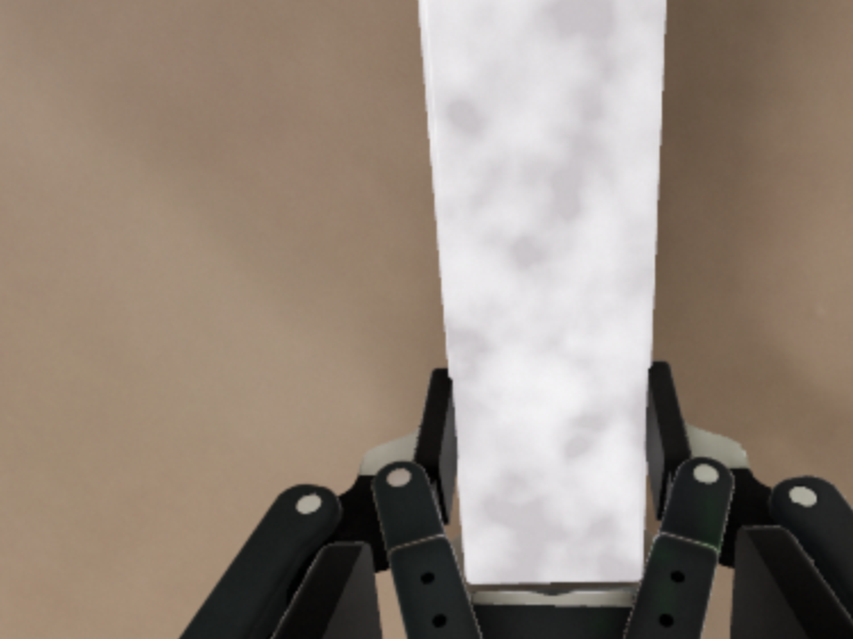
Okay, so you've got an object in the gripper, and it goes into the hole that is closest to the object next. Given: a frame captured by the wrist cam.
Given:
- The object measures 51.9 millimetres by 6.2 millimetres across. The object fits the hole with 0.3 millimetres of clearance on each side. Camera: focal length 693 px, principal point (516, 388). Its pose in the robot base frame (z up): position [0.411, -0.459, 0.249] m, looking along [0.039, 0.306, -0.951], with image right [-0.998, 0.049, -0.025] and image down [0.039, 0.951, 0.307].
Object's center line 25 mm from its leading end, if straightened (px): (551, 516)
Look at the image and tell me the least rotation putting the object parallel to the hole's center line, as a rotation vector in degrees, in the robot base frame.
[-9, 0, 1]
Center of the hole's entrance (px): (554, 598)
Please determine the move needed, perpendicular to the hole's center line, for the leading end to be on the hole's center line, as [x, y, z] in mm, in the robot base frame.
[-0.1, 0.0, 0.1]
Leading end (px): (553, 578)
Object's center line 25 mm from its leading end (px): (552, 506)
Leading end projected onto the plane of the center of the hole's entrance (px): (554, 597)
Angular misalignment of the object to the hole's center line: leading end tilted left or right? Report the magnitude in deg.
1° left
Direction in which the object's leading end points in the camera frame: [0.04, 0.92, 0.39]
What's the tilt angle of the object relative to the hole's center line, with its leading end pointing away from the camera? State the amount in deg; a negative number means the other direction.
-9
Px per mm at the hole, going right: 3.3
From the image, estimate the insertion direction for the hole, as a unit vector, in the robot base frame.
[0.00, 0.97, -0.26]
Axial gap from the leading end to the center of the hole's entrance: 8.5 mm
